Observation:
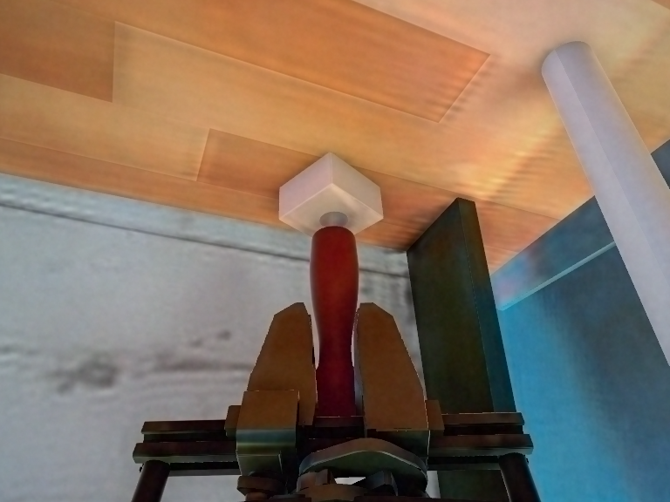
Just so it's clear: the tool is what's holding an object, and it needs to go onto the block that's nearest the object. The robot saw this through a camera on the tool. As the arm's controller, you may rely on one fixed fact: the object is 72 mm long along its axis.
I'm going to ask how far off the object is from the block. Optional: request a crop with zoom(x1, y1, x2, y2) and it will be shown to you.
zoom(190, 170, 470, 450)
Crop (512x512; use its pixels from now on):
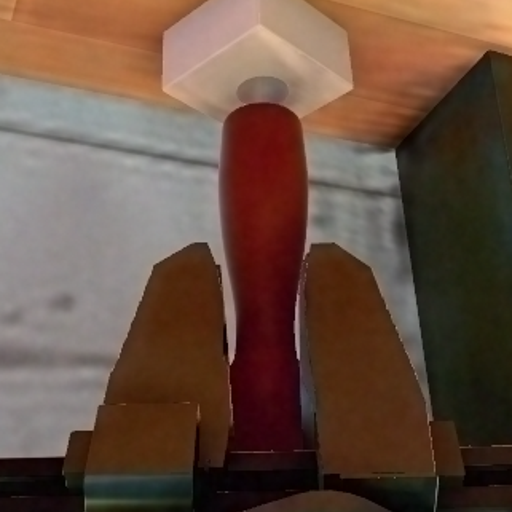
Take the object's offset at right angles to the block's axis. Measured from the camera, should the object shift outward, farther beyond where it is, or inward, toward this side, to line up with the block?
Inward
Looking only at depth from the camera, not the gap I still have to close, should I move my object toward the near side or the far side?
Toward the near side.
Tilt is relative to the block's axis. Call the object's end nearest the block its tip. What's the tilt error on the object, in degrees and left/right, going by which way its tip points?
2° right
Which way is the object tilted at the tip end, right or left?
Right
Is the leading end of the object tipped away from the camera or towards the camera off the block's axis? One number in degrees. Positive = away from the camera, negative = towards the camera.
5
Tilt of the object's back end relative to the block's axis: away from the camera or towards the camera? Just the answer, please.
Towards
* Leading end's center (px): (262, 127)
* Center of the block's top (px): (258, 90)
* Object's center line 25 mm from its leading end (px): (263, 225)
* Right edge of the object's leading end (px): (302, 126)
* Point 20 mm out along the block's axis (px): (262, 170)
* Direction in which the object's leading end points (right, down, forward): [-0.01, -0.79, 0.62]
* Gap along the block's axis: 7 mm
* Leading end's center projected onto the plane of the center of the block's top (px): (261, 102)
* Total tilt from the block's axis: 5°
